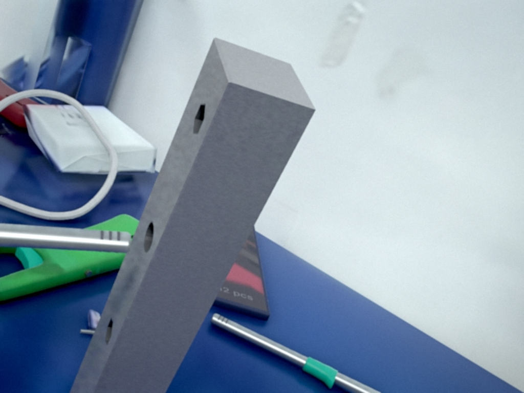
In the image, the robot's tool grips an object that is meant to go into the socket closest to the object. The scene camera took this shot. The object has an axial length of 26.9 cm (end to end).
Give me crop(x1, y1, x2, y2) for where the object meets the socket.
crop(40, 150, 200, 310)
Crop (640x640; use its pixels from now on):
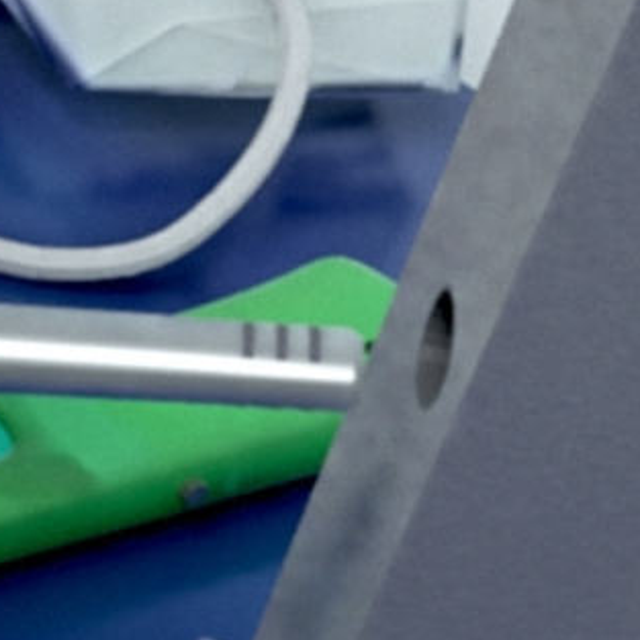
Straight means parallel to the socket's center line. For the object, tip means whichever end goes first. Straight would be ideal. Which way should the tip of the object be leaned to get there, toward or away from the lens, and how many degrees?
Away from the lens, 4°
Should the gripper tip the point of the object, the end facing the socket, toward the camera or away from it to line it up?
Away from it
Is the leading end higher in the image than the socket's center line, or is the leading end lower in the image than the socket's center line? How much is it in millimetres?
3.1 mm lower
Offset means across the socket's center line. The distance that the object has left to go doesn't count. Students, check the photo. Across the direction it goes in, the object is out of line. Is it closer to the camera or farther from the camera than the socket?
Closer
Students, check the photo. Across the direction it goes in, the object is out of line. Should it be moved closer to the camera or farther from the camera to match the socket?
Farther
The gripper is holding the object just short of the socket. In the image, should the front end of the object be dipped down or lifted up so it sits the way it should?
down
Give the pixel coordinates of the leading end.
(361, 372)
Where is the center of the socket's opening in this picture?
(436, 349)
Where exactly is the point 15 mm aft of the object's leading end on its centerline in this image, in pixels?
(173, 364)
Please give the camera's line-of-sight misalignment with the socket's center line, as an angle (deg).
77
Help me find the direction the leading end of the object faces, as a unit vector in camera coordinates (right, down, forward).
[0.94, 0.07, 0.35]
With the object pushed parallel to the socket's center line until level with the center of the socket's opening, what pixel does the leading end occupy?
(432, 386)
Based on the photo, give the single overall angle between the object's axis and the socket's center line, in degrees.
9
